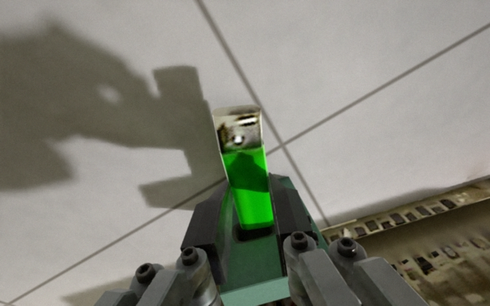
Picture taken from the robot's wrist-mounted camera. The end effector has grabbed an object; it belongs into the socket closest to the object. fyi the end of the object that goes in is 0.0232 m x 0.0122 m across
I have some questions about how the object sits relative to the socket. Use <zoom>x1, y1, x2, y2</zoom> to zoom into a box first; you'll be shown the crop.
<zoom>160, 100, 350, 290</zoom>
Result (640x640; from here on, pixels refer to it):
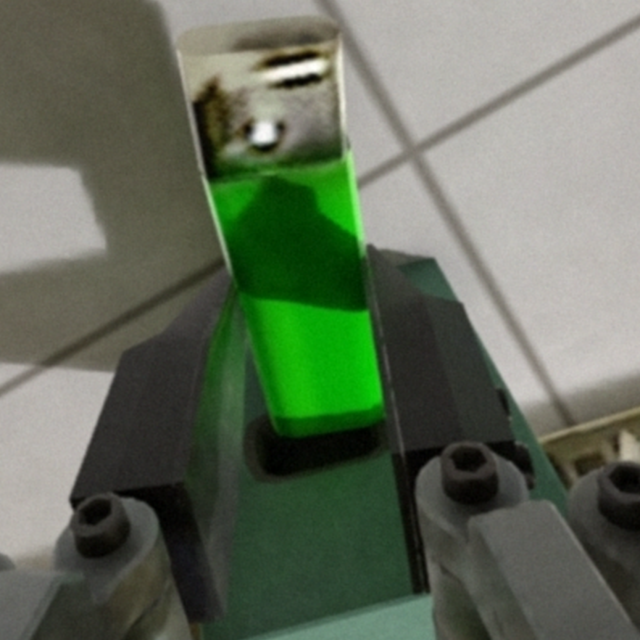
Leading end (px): (328, 407)
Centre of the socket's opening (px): (317, 435)
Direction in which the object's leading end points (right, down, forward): [0.16, 0.82, 0.54]
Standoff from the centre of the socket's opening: 3.8 mm
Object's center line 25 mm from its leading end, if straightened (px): (312, 316)
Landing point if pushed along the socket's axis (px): (330, 419)
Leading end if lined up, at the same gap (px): (315, 423)
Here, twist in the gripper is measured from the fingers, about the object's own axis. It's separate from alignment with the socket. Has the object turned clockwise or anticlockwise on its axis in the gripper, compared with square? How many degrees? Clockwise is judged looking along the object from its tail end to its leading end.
3° anticlockwise
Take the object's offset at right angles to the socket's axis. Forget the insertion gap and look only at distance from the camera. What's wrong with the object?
Too far from the camera.
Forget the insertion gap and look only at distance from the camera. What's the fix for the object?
Move it toward the camera.
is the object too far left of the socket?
no
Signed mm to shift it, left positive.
3.2 mm
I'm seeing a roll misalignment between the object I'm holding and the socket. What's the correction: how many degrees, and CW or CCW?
7° CCW
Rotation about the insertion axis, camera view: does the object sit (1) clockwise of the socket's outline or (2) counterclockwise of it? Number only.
1
